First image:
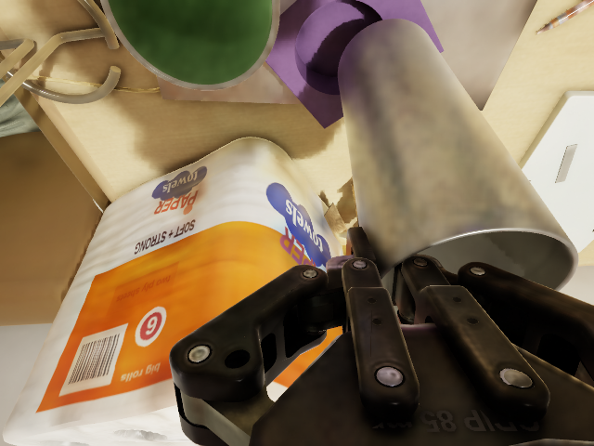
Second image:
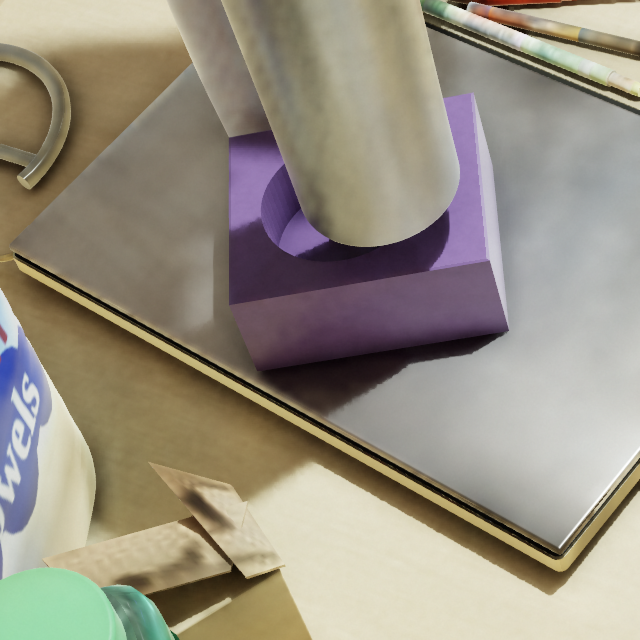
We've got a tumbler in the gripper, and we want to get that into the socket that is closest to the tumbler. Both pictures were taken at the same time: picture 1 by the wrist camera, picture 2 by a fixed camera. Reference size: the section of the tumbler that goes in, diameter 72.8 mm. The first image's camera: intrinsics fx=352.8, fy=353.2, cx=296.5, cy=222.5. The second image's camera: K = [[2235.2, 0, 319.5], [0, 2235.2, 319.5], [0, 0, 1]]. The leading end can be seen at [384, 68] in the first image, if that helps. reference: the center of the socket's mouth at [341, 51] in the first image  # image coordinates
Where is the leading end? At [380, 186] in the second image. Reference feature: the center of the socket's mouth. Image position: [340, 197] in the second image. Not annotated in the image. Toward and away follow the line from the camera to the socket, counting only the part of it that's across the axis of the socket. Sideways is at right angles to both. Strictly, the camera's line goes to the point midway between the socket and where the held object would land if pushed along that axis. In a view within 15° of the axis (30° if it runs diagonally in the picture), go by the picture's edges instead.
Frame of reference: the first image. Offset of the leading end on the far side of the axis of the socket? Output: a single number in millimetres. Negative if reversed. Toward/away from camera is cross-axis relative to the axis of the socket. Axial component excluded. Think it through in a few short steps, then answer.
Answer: The first image: leading end at [384, 68], socket at [341, 51]
The second image: leading end at [380, 186], socket at [340, 197]
Let g be the gap along the axis, d the offset away from the first image's camera, and s the offset to the right in the first image
s ≈ 27.7 mm
In the first image it looks 20.4 mm out along the axis: 0.42 g + 0.9 d - 0.09 s = 20.4
In the second image it looks -1.1 mm out along the axis: 0.68 g - 0.65 d - 0.34 s = -1.1
Solving: g = 25.3 mm, d = 13.6 mm
Final answer: +13.6

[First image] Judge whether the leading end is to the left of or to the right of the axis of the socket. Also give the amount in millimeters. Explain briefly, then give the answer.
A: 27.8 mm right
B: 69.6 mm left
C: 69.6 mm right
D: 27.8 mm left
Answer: Leading end at [384, 68], socket at [341, 51]
Gap along the axis ≈ 25.0 mm
Pushed straight in, it lands at [379, 53]
Its miss has a component of 36.1 px right
Scale that way ≈ 1.3 px/mm
Offset = 36.1 / 1.3 = 27.8 mm
Final answer: A
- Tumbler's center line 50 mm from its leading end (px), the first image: [397, 104]
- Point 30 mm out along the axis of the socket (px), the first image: [345, 70]
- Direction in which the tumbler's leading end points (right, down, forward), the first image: [-0.02, -0.76, 0.65]
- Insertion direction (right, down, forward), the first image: [-0.02, -0.76, 0.64]
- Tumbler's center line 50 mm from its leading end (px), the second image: [356, 109]
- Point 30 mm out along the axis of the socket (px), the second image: [325, 153]
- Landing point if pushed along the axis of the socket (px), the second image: [391, 222]

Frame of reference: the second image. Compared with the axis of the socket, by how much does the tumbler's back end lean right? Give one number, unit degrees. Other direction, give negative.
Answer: 0
